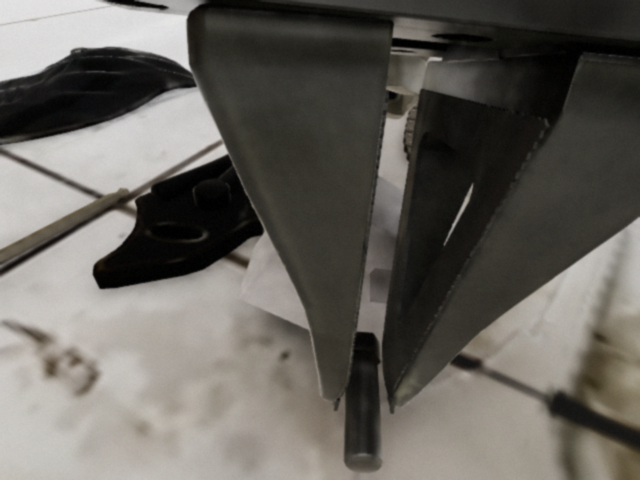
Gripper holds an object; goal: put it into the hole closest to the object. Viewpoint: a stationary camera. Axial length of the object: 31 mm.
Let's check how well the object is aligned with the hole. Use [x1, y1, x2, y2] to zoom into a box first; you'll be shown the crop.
[200, 200, 480, 480]
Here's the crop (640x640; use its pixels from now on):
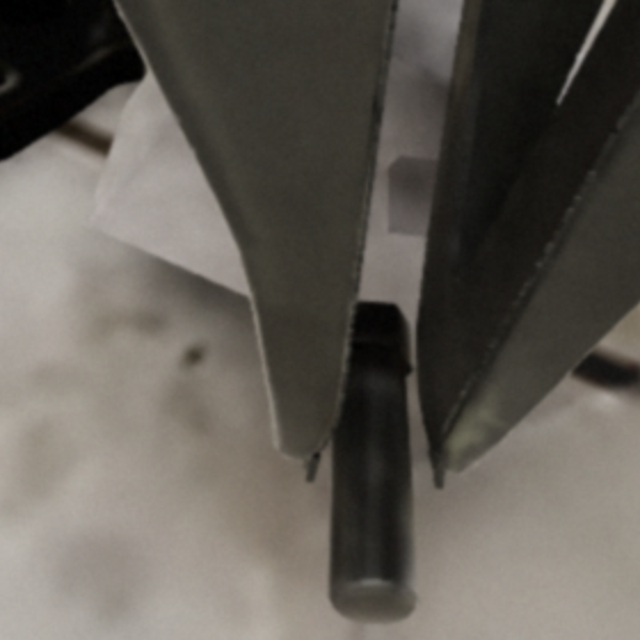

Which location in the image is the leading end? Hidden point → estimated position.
(367,323)

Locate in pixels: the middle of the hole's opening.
(427,199)

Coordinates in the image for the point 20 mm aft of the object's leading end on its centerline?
(370,484)

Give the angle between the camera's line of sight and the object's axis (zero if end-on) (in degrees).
52.0

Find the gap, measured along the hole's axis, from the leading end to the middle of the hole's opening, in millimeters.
16.8

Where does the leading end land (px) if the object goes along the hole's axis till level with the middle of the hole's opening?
(369,215)

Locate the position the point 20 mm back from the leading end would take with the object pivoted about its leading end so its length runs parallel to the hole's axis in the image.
(364,490)

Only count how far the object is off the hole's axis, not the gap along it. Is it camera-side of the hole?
No.

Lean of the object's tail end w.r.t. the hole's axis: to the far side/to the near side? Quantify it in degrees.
3.8 deg to the near side

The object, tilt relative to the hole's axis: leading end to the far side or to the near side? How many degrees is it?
3.8 deg to the far side

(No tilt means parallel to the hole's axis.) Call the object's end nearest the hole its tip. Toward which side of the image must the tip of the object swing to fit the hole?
Right

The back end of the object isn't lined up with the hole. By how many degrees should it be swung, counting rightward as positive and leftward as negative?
-1.9°

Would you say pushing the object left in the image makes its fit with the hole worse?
Yes
